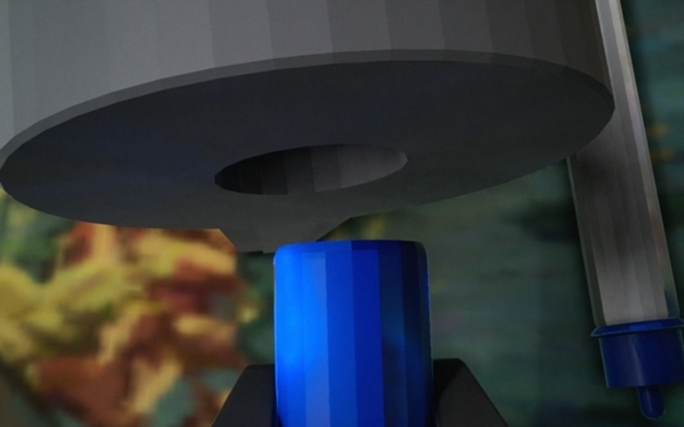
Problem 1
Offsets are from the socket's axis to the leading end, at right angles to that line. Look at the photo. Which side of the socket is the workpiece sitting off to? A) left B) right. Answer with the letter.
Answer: B
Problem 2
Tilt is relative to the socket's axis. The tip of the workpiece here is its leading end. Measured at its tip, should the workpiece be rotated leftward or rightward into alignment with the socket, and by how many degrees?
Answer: Leftward, 5°
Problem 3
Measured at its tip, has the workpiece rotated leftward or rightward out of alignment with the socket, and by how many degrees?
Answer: Rightward, 5°
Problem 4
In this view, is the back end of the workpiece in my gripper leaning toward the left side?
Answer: Yes
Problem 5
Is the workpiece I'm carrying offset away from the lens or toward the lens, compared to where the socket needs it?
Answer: It's offset away from the lens.
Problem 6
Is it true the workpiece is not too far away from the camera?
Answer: No
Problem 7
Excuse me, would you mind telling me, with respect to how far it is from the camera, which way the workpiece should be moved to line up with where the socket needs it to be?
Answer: Nearer the camera
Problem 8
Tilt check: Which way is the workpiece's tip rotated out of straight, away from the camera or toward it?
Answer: The tip is rotated 3° toward the camera.
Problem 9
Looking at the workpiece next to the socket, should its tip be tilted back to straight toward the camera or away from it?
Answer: Its tip should be tilted back away from the camera.
